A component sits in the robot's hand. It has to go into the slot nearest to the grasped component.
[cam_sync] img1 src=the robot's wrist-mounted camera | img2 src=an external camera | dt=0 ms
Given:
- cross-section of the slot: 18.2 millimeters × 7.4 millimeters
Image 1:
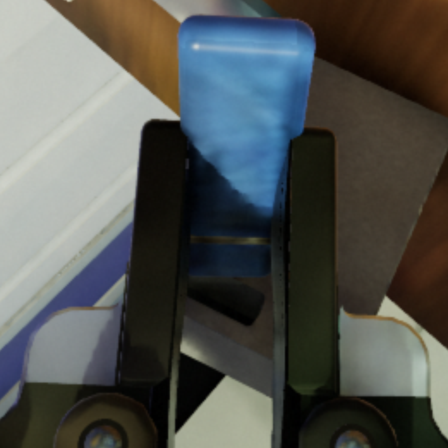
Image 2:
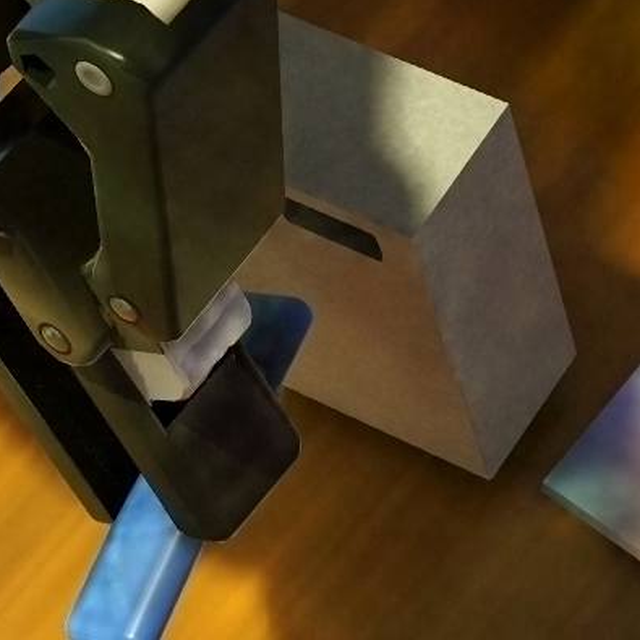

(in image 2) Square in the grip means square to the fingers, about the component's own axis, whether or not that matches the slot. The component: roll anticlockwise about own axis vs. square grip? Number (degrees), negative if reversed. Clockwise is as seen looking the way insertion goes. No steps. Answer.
4
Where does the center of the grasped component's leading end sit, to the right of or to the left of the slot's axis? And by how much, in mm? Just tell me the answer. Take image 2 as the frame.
Left, 0.4 mm
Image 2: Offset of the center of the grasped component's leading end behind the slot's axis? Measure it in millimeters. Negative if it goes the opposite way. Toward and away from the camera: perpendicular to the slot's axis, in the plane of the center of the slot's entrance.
0.2
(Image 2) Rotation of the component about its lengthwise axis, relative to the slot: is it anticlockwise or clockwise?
Anticlockwise
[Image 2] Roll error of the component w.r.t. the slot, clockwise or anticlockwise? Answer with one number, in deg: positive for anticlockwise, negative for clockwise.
27
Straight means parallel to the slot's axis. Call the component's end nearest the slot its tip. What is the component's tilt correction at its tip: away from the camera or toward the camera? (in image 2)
The tip needs 5° away from the camera.
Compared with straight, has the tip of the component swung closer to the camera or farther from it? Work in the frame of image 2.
closer
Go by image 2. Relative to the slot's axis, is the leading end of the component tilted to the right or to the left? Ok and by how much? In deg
Left, 9°
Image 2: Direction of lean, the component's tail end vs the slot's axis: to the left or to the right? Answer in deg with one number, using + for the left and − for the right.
-9
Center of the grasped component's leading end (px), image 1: [225, 267]
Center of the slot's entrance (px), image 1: [218, 291]
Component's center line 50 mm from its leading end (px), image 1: [250, 68]
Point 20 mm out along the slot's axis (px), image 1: [226, 253]
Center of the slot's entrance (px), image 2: [329, 227]
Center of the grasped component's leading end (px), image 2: [275, 297]
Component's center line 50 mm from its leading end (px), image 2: [121, 602]
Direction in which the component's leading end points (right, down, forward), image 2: [0.44, -0.86, 0.26]
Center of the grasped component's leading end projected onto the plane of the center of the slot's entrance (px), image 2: [326, 226]
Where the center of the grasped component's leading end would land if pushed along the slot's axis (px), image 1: [220, 292]
